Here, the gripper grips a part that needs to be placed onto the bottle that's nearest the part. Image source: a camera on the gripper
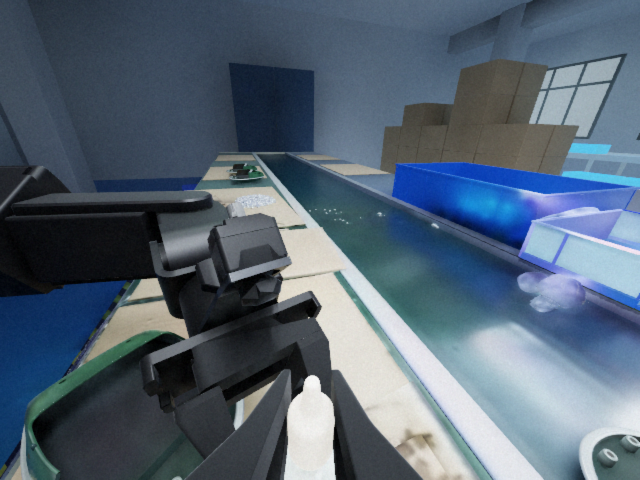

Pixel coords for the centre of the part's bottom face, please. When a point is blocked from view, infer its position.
(310, 441)
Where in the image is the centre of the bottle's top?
(306, 458)
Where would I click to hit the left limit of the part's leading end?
(287, 442)
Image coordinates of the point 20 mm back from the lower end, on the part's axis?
(310, 409)
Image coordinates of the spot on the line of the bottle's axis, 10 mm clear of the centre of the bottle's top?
(305, 444)
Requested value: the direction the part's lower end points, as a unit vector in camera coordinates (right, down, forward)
[0.00, 0.90, 0.44]
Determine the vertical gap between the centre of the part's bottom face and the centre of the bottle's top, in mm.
15.4
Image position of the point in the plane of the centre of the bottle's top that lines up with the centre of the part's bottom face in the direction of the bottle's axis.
(310, 462)
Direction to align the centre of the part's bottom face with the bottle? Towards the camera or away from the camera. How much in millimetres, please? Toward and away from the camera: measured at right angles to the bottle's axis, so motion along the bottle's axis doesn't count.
1.7 mm away
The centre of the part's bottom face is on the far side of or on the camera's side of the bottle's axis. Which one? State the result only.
camera's side
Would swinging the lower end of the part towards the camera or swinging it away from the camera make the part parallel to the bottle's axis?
towards
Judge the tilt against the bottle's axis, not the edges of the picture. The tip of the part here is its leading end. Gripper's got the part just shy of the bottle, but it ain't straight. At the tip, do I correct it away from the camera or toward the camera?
Toward
